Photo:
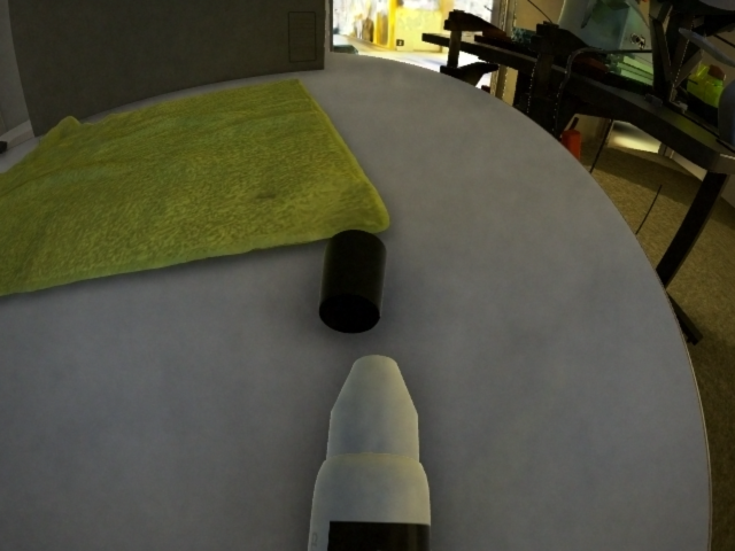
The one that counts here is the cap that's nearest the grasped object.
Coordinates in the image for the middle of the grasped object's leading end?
(375, 367)

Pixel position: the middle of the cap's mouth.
(349, 314)

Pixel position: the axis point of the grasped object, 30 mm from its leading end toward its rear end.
(370, 536)

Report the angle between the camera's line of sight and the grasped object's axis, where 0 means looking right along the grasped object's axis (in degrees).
58.5°

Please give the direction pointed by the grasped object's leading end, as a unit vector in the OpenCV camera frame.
[0.04, -0.68, 0.73]

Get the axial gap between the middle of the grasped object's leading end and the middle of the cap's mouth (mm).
20.5 mm

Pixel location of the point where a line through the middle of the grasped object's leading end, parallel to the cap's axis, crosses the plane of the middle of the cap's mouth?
(378, 287)

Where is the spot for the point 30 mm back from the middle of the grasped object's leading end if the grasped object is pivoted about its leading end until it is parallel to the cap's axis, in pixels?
(368, 536)

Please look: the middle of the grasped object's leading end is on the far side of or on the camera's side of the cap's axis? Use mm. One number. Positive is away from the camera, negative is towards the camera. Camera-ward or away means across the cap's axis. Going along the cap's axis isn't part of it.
-9.8

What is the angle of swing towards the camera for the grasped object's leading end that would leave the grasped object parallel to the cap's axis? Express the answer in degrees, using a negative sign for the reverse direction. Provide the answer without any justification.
-0.1

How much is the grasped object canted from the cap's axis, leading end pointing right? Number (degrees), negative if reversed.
-0.6
